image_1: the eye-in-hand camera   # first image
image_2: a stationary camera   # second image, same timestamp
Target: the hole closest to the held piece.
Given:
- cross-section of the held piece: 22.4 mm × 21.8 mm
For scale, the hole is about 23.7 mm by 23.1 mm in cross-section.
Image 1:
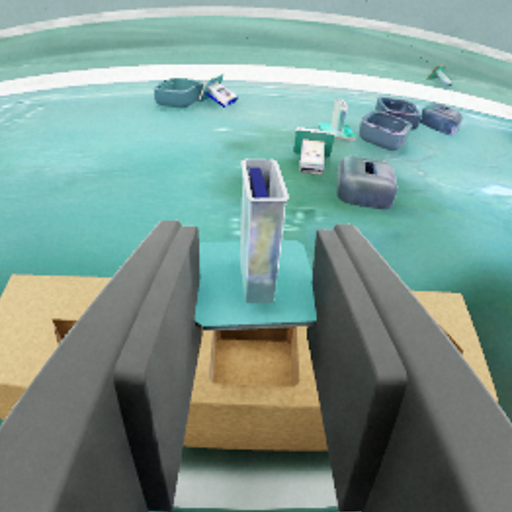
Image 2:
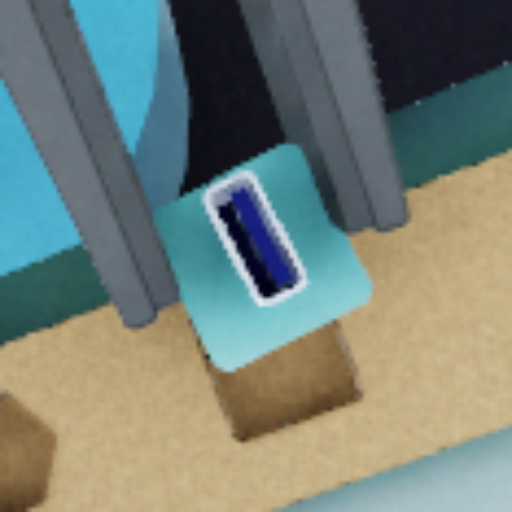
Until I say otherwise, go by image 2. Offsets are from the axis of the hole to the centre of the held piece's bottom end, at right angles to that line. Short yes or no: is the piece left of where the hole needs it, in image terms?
Yes
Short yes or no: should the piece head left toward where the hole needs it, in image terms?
No
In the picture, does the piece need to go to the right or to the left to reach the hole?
It needs to go to the right.
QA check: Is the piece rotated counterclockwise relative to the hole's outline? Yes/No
Yes
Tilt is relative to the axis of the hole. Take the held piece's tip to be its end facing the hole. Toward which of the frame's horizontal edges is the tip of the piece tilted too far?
Toward the top edge
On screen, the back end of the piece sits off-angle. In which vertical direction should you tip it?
Up
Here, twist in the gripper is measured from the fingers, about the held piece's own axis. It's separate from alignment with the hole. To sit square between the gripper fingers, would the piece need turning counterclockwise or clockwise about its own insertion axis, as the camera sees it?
Clockwise
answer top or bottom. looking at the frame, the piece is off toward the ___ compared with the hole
top
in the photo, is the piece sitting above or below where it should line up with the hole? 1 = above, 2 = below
1
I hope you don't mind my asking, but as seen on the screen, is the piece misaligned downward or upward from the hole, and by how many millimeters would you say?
Upward, 10.2 mm
